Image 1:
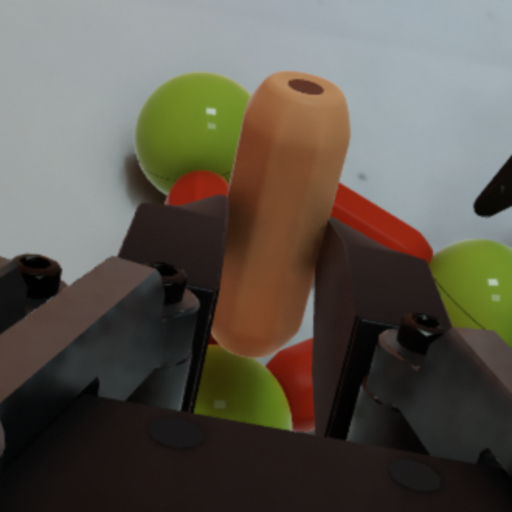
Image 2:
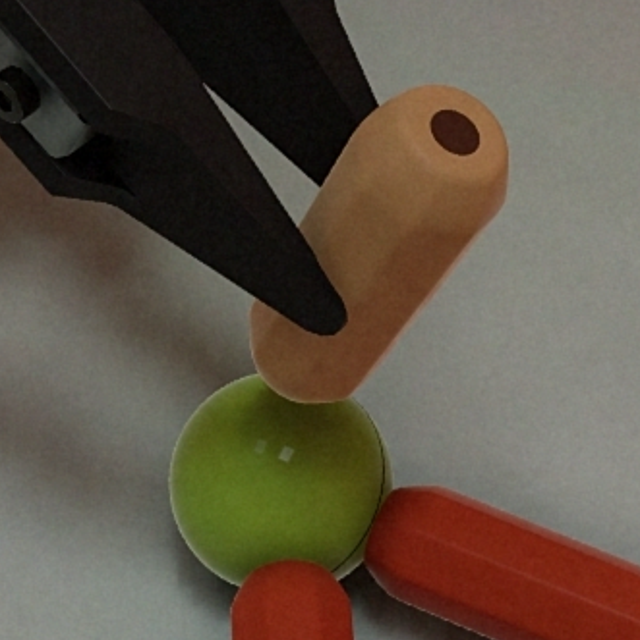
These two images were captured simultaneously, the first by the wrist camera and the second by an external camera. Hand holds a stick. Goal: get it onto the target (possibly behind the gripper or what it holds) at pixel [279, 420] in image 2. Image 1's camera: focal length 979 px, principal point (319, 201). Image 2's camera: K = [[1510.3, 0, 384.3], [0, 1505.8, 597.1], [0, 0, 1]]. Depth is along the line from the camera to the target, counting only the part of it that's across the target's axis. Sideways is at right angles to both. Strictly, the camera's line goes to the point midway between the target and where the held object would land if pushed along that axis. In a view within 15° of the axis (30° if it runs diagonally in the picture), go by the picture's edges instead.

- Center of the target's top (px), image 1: (232, 387)
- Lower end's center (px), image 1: (246, 338)
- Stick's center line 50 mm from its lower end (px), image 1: (305, 89)
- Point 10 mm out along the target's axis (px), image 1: (247, 360)
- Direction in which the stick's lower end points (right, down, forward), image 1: [-0.22, 0.87, 0.44]
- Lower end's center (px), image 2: (297, 362)
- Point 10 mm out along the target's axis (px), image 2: (278, 379)
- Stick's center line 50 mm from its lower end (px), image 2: (453, 134)
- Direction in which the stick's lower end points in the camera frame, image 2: [-0.39, 0.37, 0.85]
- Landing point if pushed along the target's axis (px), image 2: (298, 419)
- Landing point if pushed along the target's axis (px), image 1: (225, 376)
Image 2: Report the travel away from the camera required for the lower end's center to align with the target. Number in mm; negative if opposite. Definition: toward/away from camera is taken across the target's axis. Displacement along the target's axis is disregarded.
0.0
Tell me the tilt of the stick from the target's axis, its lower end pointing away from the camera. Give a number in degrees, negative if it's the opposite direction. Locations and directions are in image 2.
5.4
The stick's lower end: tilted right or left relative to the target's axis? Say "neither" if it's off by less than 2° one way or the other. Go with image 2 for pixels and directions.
Left
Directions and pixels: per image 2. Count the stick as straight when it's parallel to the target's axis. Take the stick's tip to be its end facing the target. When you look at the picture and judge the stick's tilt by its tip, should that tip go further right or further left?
The tip should go further right.
